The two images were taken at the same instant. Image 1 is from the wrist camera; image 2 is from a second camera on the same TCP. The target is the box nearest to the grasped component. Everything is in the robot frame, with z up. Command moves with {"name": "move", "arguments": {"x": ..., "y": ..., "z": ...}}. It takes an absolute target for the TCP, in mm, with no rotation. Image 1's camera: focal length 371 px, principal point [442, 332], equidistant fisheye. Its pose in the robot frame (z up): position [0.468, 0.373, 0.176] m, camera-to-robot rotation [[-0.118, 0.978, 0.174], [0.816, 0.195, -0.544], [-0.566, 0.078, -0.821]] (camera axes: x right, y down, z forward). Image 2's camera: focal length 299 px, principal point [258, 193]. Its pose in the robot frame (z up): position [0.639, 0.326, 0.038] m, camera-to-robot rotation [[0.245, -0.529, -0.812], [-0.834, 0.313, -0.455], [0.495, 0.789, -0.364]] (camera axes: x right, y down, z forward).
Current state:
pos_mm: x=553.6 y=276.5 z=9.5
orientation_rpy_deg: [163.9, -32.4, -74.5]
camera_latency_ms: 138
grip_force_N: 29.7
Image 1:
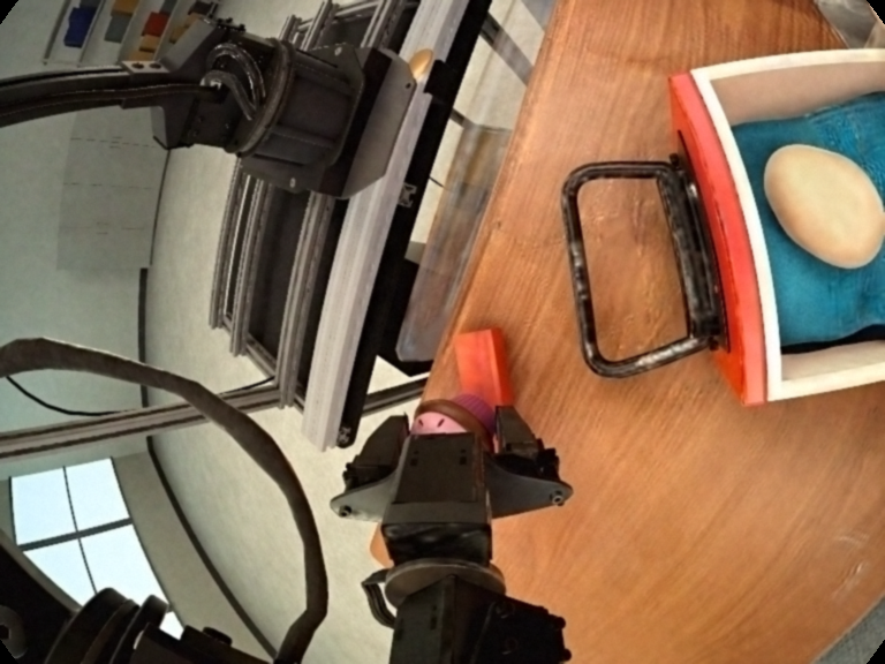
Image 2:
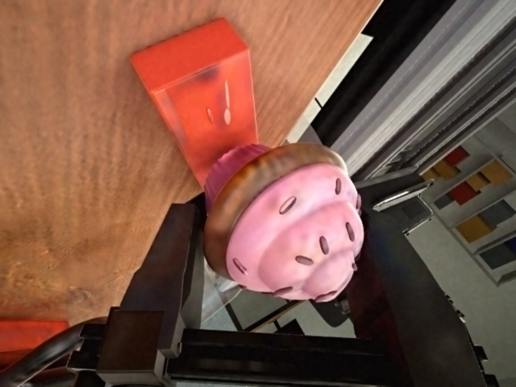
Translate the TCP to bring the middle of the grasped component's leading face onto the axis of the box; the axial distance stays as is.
{"name": "move", "arguments": {"x": 551.3, "y": 275.5, "z": 9.5}}
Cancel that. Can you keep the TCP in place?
{"name": "move", "arguments": {"x": 553.6, "y": 276.5, "z": 9.5}}
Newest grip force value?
29.7 N
